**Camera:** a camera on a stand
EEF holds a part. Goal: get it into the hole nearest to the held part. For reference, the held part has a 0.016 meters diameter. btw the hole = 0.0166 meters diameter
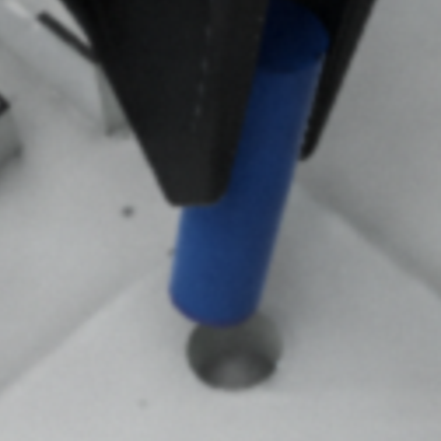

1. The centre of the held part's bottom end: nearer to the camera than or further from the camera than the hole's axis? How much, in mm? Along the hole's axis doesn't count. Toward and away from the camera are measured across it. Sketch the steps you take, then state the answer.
Leading end at (214, 293), hole at (234, 348)
Gap along the axis ≈ 11.9 mm
Pushed straight in, it lands at (218, 332)
Its miss has a component of 17.8 px further from the camera
Scale that way ≈ 4.87 px/mm
Offset = 17.8 / 4.87 = 3.7 mm
So: further, 3.7 mm
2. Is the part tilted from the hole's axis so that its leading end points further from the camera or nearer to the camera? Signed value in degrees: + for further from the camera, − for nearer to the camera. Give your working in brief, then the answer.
Leading end at (214, 293)
30 mm back along its center line: (244, 150)
If it were straight, that would be at (204, 174)
The difference has a component of 24.0 px further from the camera
At about 5.54 px/mm, that's 24.0 / 5.54 = 4.3 mm
Its upper end leans asin(4.3 / 30) = 8° that way, so its leading end points nearer to the camera
So: -8
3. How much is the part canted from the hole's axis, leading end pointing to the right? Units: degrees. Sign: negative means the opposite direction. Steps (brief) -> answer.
Leading end at (214, 293)
30 mm back along its center line: (244, 150)
If it were straight, that would be at (204, 174)
The difference has a component of 42.4 px to the right
At about 6.87 px/mm, that's 42.4 / 6.87 = 6.2 mm
Its upper end leans asin(6.2 / 30) = 12° that way, so its leading end points to the left
So: -12
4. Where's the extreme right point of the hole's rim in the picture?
(282, 342)
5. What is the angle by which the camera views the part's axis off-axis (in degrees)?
44°
